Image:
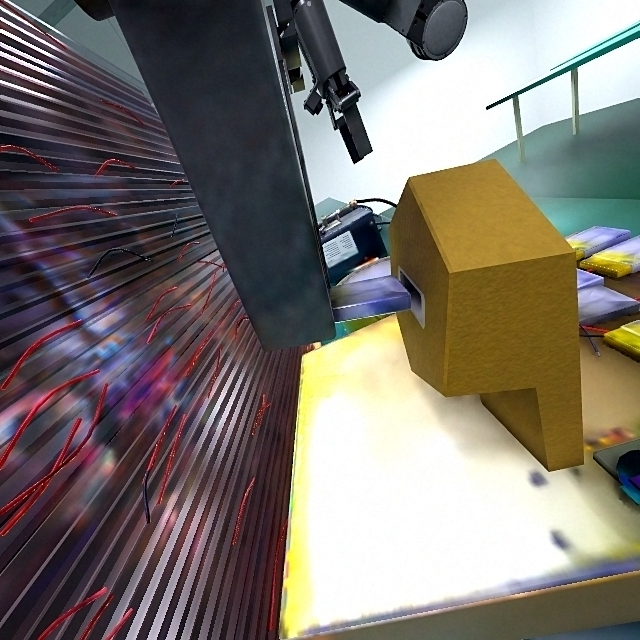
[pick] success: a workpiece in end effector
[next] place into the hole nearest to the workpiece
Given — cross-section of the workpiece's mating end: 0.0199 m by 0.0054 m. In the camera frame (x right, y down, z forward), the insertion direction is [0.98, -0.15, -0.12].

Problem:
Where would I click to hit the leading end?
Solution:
(403, 290)

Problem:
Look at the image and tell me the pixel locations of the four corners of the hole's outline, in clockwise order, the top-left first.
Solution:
(399, 269), (421, 295), (421, 323), (400, 292)

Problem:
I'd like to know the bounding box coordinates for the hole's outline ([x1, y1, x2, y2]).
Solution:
[399, 269, 421, 323]

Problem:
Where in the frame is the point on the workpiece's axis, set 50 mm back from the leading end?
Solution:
(254, 317)

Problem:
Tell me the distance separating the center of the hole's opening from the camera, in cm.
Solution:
8.5 cm

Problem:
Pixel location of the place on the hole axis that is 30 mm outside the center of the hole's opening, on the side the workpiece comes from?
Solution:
(317, 308)

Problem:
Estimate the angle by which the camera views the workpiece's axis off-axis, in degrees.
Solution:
78°

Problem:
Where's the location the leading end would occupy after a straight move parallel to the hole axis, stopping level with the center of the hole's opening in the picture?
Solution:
(409, 289)

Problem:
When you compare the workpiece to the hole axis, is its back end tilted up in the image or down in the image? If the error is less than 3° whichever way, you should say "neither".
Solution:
neither

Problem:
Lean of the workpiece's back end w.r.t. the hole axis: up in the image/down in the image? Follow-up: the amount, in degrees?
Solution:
down, 1°

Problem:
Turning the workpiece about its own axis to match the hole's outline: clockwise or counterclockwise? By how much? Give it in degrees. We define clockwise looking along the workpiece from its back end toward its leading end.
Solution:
clockwise, 2°

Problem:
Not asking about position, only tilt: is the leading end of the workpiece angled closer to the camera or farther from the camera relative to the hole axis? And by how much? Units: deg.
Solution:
0°

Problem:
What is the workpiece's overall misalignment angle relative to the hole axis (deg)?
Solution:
1°
